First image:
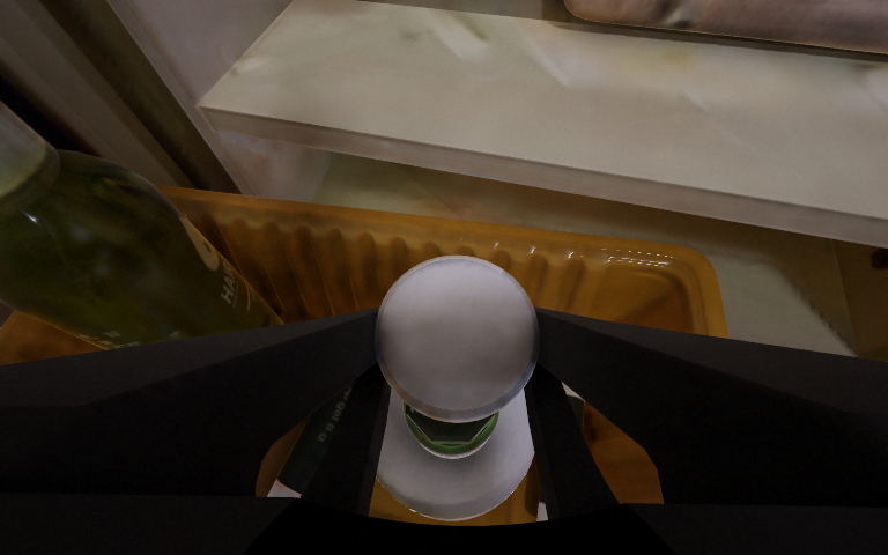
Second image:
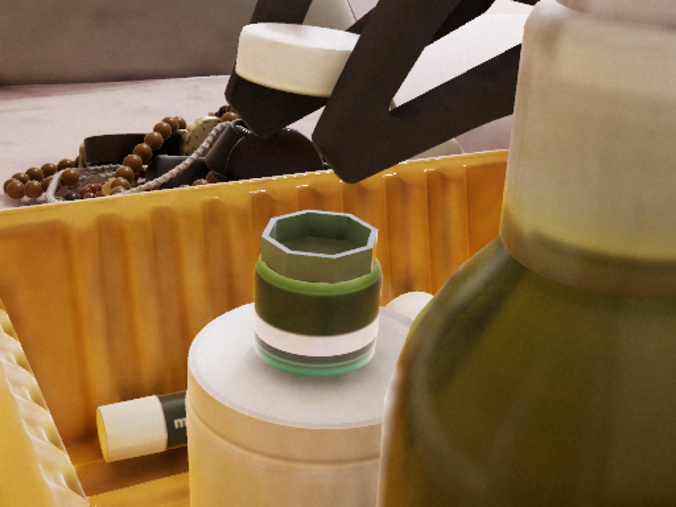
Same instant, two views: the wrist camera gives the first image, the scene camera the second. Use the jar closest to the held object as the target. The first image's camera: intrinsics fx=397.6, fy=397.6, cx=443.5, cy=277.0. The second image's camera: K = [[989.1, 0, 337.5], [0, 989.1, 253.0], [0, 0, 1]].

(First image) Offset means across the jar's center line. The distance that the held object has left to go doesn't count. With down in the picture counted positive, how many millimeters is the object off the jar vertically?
-2 mm
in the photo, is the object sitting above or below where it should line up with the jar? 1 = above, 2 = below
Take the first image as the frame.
1
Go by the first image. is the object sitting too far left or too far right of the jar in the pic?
too far right
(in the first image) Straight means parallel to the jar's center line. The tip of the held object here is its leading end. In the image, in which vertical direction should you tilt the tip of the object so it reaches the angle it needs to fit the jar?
Down
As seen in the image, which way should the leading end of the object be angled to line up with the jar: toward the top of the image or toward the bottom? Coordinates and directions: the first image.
bottom
